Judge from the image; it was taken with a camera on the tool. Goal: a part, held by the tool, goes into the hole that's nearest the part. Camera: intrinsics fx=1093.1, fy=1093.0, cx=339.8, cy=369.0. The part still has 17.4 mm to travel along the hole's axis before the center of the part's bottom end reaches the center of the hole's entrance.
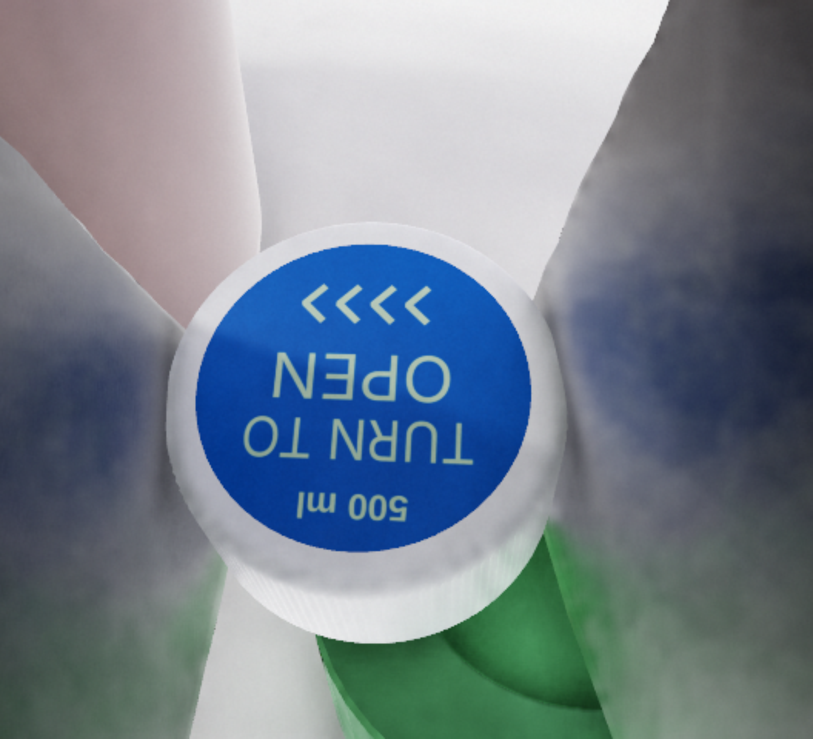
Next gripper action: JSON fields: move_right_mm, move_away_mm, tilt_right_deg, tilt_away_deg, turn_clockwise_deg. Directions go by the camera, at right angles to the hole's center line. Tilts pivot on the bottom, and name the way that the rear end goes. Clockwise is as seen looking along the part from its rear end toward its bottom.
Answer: {"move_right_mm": 18.0, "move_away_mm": 2.0, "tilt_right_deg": -3, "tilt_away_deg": 21, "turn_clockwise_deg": 0}
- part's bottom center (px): (375, 465)
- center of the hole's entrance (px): (581, 556)
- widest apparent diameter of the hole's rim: 343 px
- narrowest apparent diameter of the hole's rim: 274 px
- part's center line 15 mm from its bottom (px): (362, 396)
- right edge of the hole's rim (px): (754, 549)
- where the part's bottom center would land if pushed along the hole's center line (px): (395, 582)
